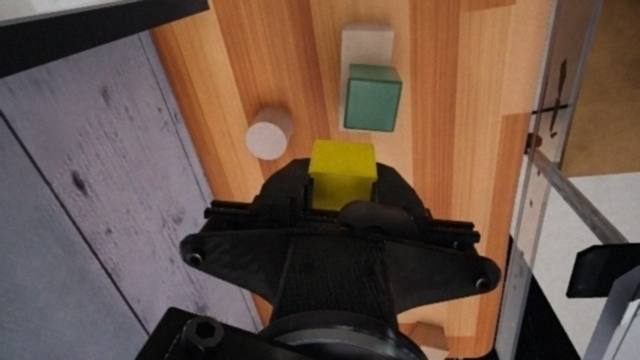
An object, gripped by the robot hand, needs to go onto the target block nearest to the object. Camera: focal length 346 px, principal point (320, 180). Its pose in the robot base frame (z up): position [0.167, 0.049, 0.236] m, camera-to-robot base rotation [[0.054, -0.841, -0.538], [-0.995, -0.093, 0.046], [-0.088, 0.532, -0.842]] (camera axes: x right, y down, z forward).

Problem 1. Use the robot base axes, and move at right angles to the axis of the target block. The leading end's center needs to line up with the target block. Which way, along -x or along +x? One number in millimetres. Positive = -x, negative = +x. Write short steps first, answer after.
Move right ≈ 15.4 mm, along [0.12, -0.99, 0.00]
Move to the far side ≈ -20.8 mm, along [-0.99, -0.12, 0.00]
x: 15.4 × 0.12 + -20.8 × -0.99 = 22.4 mm
So: -22.4

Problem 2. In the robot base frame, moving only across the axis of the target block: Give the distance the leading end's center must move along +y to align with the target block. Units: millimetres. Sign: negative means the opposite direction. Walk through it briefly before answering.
Move right ≈ 15.4 mm, along [0.12, -0.99, 0.00]
Move to the far side ≈ -20.8 mm, along [-0.99, -0.12, 0.00]
y: 15.4 × -0.99 + -20.8 × -0.12 = -12.8 mm
So: -12.8

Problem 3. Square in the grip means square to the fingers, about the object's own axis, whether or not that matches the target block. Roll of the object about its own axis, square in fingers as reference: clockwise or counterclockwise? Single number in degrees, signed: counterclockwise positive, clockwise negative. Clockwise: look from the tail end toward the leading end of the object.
-1

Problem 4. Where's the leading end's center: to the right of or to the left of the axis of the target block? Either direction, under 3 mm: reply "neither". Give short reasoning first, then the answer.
Leading end at (342, 165), target block at (371, 106)
Gap along the axis ≈ 25.5 mm
Pushed straight on, it lands at (343, 142)
Its miss has a component of 28.4 px left
Scale that way ≈ 1.85 px/mm
Offset = 28.4 / 1.85 = 15.4 mm
So: Left

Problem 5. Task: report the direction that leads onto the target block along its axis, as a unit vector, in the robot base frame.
[0.00, 0.00, -1.00]

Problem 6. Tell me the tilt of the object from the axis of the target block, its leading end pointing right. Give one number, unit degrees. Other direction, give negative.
0

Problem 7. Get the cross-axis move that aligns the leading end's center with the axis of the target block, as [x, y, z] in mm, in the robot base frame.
[22.5, -12.8, 0.0]

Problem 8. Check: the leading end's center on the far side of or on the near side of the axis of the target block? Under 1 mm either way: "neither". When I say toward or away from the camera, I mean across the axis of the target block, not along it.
Far side

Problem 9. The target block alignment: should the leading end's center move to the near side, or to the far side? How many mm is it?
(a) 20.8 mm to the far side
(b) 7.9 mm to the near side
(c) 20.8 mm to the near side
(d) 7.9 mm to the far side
c
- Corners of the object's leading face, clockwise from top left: (314, 138), (374, 143), (367, 190), (312, 185)
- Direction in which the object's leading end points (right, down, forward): [0.08, -0.55, 0.83]
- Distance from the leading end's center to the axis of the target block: 25.9 mm
